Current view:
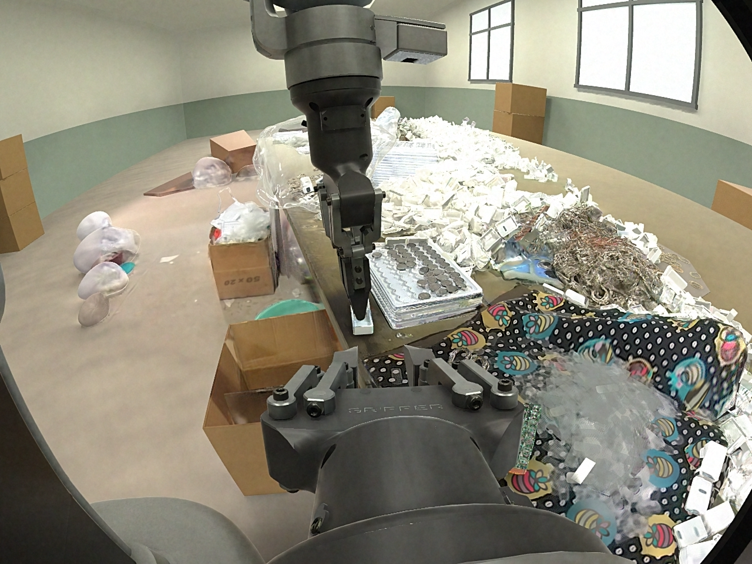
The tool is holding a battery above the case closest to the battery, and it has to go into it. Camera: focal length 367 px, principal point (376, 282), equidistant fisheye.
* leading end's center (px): (361, 316)
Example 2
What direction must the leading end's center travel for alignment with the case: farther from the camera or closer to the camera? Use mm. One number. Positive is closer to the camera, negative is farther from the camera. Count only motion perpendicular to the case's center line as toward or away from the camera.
-2
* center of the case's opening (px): (361, 317)
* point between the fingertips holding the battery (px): (359, 318)
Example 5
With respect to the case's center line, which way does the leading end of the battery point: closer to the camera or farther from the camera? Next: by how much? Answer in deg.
closer, 7 degrees
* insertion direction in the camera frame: [0.00, 0.86, 0.50]
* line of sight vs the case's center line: 54 degrees
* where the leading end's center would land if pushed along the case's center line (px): (361, 319)
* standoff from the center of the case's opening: 3 mm
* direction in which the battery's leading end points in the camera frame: [0.11, 0.91, 0.39]
